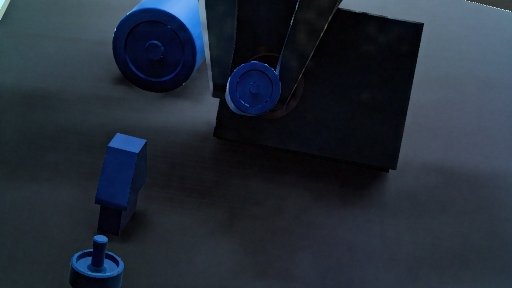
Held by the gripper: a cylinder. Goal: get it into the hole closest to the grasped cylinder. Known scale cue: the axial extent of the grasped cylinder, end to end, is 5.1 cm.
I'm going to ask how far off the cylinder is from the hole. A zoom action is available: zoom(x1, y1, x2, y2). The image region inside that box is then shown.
zoom(170, 10, 320, 160)
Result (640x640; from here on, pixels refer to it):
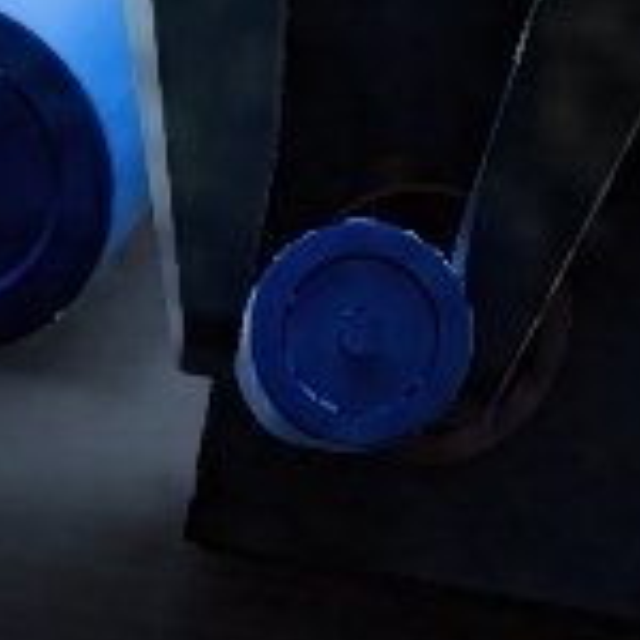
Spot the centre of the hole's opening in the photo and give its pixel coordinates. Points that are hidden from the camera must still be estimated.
[417, 310]
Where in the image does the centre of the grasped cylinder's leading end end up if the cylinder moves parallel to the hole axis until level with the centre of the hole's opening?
[340, 355]
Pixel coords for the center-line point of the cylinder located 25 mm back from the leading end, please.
[345, 345]
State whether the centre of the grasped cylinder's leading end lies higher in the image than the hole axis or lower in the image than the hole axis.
Lower
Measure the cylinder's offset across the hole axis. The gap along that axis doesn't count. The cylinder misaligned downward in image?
Yes
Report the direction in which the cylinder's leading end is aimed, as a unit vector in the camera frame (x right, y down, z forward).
[-0.04, -0.02, 1.00]
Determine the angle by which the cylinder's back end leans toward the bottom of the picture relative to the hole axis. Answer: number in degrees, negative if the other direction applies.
-1
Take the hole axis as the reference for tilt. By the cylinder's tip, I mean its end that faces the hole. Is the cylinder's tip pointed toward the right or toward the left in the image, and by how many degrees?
Toward the left, 4°
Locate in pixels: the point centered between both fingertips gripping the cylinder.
[348, 395]
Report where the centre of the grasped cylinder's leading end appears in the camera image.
[332, 353]
